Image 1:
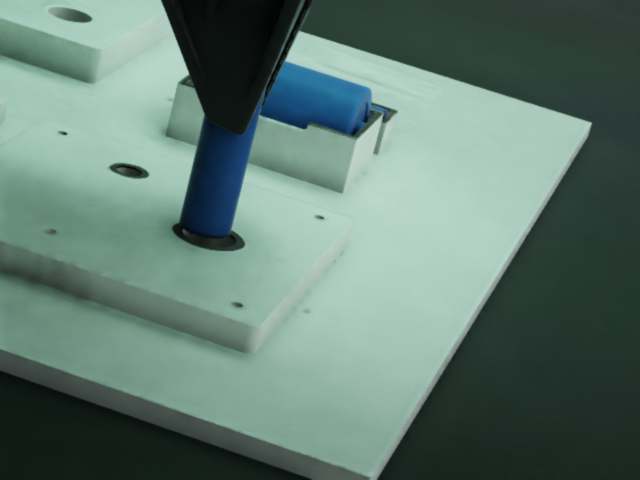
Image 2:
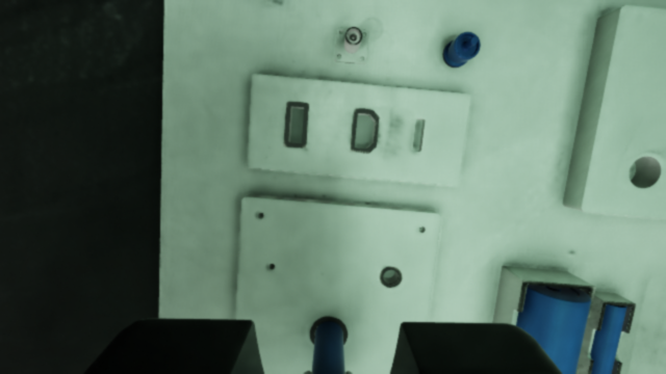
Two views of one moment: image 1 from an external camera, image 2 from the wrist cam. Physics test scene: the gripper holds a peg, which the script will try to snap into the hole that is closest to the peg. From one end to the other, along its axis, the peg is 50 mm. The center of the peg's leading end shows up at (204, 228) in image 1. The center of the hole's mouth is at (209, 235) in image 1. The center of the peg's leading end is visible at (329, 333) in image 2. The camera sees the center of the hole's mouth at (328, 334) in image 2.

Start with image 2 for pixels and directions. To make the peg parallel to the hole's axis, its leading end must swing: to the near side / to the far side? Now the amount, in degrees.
0 deg

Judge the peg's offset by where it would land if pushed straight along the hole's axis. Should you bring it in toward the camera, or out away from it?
Out away from it

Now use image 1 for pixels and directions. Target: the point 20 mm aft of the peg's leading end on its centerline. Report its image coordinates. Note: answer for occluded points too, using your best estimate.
(219, 168)

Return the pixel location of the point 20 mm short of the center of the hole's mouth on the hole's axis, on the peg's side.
(223, 175)

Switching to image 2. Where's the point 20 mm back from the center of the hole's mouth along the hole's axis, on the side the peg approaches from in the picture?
(328, 357)

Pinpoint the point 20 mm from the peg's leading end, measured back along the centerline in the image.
(328, 356)

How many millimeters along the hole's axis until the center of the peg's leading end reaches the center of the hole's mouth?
1.7 mm

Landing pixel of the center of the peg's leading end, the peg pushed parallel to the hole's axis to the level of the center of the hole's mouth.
(329, 331)

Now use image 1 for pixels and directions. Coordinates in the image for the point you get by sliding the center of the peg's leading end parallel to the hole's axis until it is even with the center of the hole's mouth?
(203, 233)

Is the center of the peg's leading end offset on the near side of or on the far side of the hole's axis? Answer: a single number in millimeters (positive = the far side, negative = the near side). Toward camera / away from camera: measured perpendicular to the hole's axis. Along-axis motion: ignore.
0.5
